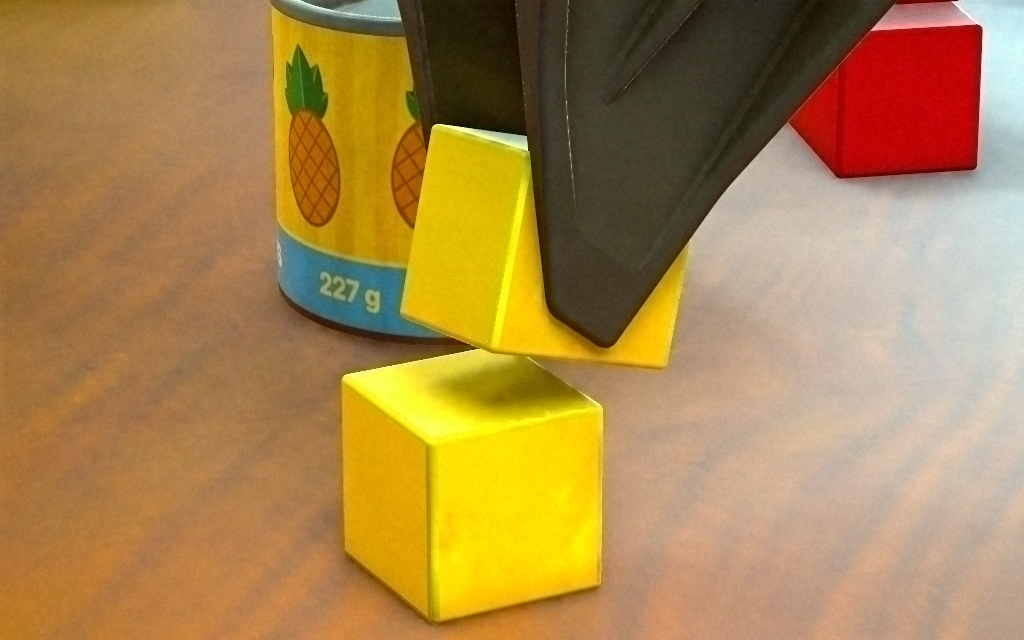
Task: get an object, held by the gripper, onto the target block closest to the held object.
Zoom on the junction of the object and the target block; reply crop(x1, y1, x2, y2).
crop(230, 60, 810, 640)
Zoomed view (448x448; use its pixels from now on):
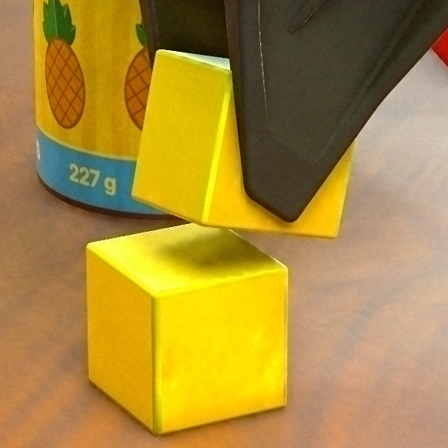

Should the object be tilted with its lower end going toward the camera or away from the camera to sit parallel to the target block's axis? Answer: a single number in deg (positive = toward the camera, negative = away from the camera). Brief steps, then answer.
If it were straight, the object would be seen about 69° from end-on
It's seen about 83° from end-on
Its upper end leans 83 - 69 = 14° away from the camera, so its lower end points toward the camera
So: -14

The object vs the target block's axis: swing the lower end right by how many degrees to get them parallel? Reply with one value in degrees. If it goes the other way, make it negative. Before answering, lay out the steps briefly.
Lower end at (232, 219)
10 mm back along its center line: (241, 167)
If it were straight, that would be at (232, 170)
The difference has a component of 9.2 px right
At about 5.29 px/mm, that's 9.2 / 5.29 = 1.7 mm
Its upper end leans asin(1.7 / 10) = 10° that way, so its lower end points left
So: 10

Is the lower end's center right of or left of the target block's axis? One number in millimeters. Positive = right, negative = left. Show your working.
Lower end at (232, 219), target block at (185, 254)
Gap along the axis ≈ 6.8 mm
Pushed straight on, it lands at (232, 252)
Its miss has a component of 46.8 px right
Scale that way ≈ 5.25 px/mm
Offset = 46.8 / 5.25 = 8.9 mm
So: 8.9

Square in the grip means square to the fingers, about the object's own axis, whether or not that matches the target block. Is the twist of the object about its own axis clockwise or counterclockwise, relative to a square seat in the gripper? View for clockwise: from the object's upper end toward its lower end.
Counterclockwise

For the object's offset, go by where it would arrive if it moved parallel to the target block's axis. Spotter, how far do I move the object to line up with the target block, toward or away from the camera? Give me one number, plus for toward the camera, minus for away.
+0.9 mm

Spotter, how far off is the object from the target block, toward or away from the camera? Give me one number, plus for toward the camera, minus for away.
-0.9 mm

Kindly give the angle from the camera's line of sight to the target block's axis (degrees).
68 degrees

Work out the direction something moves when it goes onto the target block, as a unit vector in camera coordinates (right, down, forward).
[0.00, 0.93, 0.35]

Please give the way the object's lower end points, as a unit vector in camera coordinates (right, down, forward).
[-0.17, 0.98, 0.11]
